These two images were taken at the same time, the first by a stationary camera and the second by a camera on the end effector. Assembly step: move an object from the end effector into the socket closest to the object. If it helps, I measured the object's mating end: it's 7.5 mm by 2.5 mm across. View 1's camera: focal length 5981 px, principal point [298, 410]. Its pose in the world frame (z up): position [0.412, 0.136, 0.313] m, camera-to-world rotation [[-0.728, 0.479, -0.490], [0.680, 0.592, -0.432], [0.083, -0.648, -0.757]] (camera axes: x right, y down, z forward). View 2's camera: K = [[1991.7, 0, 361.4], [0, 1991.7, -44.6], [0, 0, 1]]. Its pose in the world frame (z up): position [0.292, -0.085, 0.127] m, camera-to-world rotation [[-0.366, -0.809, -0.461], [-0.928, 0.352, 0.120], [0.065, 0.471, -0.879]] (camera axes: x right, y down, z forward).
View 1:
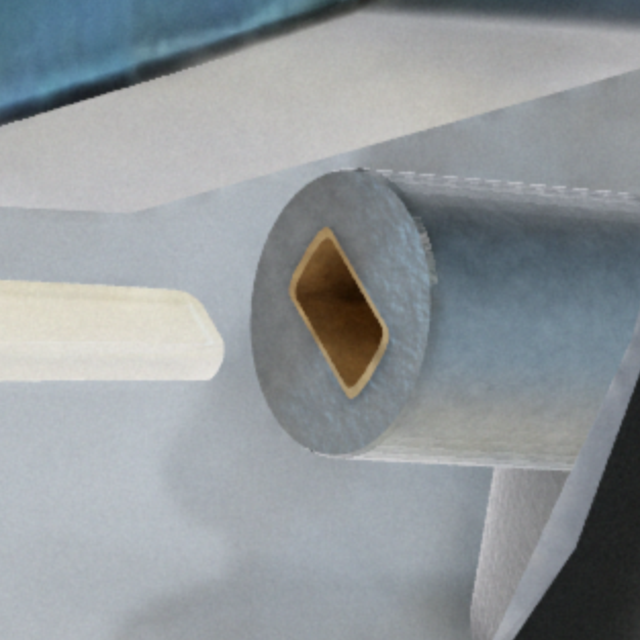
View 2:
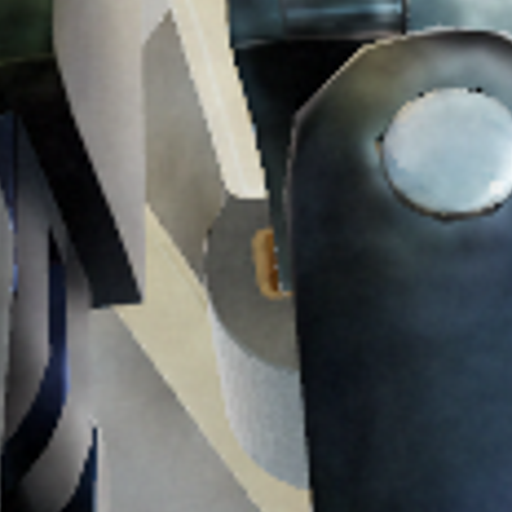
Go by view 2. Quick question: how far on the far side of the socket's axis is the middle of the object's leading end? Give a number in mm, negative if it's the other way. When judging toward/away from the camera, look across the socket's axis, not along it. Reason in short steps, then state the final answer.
View 2: leading end at [270, 184], socket at [326, 259]
View 1: leading end at [207, 335], socket at [338, 312]
Let g be the gap along the axis, d the offset away from view 2's camera, and s the offset to the right in view 2
s ≈ -4.0 mm
In view 2 it looks 6.0 mm out along the axis: 0.46 g + 0.89 d + 0.02 s = 6.0
In view 1 it looks 9.1 mm out along the axis: 0.78 g + 0.42 d + 0.47 s = 9.1
Solving: g = 14.4 mm, d = -0.6 mm
Answer: -0.6
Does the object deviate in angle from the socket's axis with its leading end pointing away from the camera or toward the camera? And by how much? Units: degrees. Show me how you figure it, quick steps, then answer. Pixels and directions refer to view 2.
If it were straight, the object would be seen about 29° from end-on
It's seen about 29° from end-on
Its back end leans 29 - 29 = 0°
Answer: 0°
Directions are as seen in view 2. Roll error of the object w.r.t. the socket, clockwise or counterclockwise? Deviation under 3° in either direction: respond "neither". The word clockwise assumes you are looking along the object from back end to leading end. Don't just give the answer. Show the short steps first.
Across its leading end, its midline runs from [226, 188] to [314, 180]
Matched to the socket, that would run from [226, 188] to [314, 180]
So it's rolled about 0°
Answer: neither
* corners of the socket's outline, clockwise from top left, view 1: [327, 232], [388, 337], [350, 393], [289, 287]
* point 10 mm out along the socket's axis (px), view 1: [229, 304]
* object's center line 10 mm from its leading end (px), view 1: [95, 330]
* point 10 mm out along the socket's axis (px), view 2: [322, 201]
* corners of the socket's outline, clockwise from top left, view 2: [261, 233], [387, 224], [392, 285], [264, 294]
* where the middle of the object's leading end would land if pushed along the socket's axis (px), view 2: [279, 268]
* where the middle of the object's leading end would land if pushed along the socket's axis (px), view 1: [365, 346]
